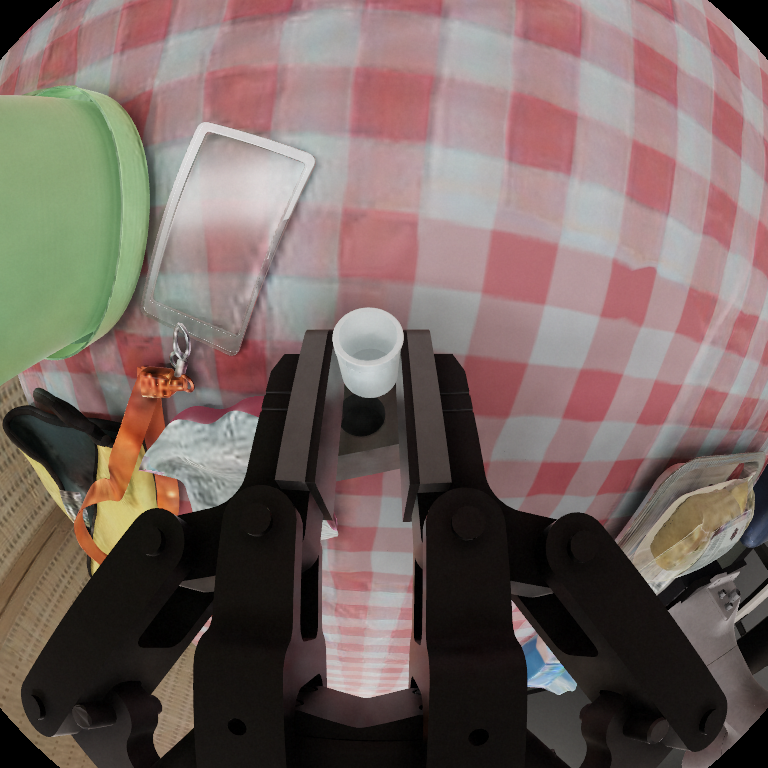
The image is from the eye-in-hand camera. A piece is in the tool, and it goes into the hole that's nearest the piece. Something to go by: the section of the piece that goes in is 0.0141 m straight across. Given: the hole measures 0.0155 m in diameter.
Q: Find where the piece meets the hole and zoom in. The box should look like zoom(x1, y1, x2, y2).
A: zoom(310, 280, 500, 470)
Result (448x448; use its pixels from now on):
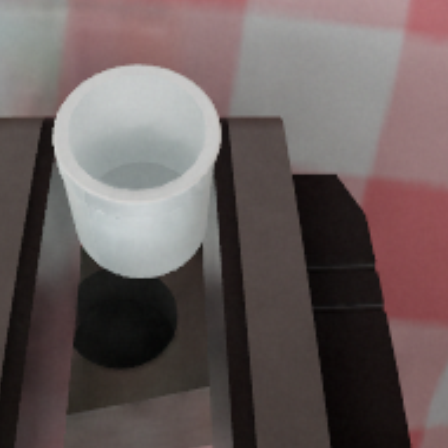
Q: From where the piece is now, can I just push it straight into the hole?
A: No. Swing the piece's tail end 5° to the far side, pivoting on its leading end. Shift the piece 4 mm left and 2 mm to the far side. Then slide it straight in.
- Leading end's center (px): [141, 221]
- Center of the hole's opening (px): [120, 316]
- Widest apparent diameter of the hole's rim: 114 px
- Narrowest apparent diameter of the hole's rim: 102 px
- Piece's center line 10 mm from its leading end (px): [139, 173]
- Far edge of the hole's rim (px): [116, 266]
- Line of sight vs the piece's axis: 27°
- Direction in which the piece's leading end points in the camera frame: [-0.01, 0.43, 0.90]
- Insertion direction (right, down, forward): [0.00, 0.51, 0.86]
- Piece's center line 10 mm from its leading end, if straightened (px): [138, 165]
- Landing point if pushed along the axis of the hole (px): [149, 329]
